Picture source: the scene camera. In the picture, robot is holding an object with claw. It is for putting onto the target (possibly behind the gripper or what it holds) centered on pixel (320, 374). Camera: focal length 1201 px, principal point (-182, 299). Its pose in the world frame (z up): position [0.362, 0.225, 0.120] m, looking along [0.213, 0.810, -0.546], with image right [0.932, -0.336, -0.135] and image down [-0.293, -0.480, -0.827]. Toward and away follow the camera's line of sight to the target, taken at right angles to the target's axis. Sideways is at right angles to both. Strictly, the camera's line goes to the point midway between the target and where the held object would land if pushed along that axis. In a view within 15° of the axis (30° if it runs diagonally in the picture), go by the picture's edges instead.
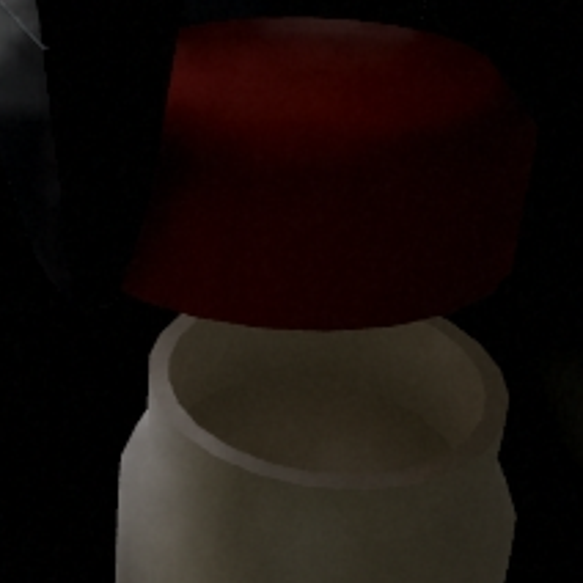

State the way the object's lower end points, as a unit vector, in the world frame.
[-0.08, -0.08, -0.99]
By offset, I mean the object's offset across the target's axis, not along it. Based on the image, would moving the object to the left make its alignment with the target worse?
Yes
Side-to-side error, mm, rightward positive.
-5.4 mm
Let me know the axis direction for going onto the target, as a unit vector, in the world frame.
[0.00, 0.00, -1.00]
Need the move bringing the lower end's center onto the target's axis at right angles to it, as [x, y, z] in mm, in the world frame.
[0.7, -7.4, 0.0]
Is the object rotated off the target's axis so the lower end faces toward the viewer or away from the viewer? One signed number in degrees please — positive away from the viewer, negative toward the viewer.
-7
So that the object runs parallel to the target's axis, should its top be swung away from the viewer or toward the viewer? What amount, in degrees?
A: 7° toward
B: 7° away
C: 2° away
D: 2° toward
A
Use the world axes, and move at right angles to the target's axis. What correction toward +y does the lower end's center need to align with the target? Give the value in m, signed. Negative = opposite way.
-0.0074
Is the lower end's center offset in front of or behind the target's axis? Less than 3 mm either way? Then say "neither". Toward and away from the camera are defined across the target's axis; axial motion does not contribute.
Behind
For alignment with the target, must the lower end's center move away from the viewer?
No
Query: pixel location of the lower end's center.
(277, 229)
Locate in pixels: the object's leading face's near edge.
(263, 328)
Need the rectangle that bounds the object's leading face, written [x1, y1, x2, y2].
[65, 154, 514, 331]
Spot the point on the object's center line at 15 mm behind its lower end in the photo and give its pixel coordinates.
(291, 85)
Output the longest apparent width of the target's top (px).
363 px
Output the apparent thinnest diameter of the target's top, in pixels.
203 px
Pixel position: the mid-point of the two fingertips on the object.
(282, 236)
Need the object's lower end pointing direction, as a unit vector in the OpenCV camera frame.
[0.09, 0.88, 0.46]
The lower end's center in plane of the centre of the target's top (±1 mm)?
No
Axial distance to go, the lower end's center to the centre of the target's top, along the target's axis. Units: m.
0.0138 m
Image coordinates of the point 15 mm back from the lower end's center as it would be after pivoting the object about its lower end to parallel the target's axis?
(289, 92)
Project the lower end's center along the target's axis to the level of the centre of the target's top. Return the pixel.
(268, 339)
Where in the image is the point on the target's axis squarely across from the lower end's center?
(333, 260)
